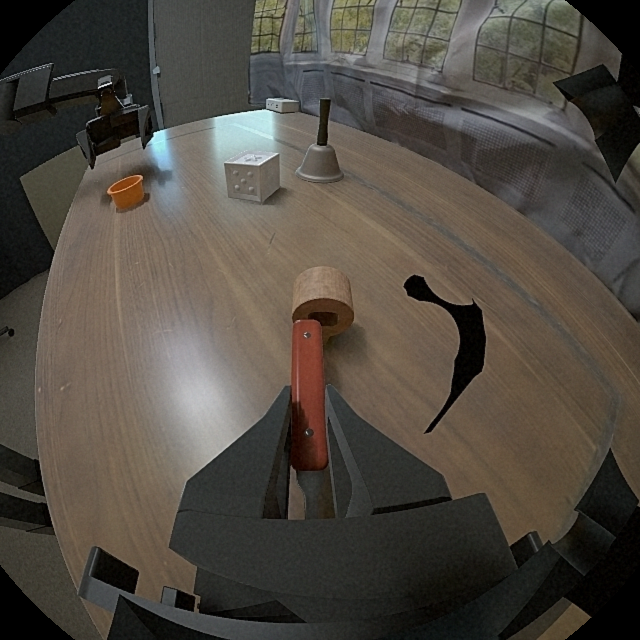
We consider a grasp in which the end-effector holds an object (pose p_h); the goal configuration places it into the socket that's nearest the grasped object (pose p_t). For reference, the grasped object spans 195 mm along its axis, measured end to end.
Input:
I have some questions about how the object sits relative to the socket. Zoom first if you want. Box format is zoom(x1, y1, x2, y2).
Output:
zoom(210, 240, 390, 420)
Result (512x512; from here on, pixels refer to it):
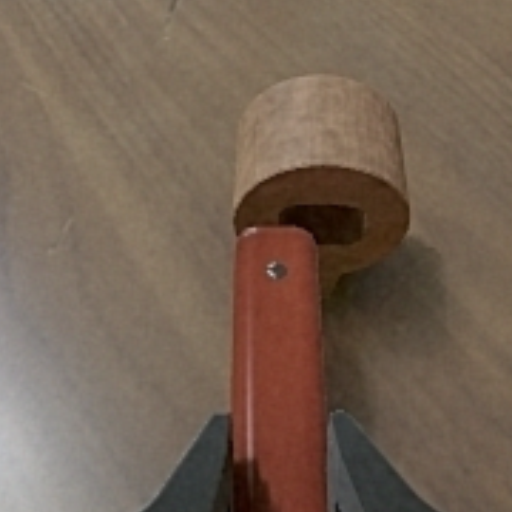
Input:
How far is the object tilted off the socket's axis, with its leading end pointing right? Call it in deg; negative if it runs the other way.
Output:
-1
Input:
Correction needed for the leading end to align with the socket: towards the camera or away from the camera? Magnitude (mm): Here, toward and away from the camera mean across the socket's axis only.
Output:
4.5 mm away
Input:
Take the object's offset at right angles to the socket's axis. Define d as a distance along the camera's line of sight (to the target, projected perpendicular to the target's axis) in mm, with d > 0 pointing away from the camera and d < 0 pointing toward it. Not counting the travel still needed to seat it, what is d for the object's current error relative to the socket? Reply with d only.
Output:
-4.5
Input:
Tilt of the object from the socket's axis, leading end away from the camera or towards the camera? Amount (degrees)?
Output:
3° away
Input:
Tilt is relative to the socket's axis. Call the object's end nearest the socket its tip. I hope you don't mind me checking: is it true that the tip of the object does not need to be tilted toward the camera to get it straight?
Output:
No
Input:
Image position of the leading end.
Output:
(275, 235)
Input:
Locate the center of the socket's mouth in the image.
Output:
(321, 225)
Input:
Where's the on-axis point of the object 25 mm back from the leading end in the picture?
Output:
(276, 333)
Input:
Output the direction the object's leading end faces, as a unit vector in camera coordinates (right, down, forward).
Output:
[-0.04, -0.75, 0.67]
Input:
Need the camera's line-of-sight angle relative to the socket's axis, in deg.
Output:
51
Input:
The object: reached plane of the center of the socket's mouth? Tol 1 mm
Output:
No
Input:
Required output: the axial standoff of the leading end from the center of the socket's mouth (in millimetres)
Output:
6.4
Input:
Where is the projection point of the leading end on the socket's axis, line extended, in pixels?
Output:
(322, 248)
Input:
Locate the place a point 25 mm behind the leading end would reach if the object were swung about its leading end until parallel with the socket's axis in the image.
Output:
(274, 337)
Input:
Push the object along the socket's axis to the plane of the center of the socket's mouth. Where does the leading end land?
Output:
(276, 212)
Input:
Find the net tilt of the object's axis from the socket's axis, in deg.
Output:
3
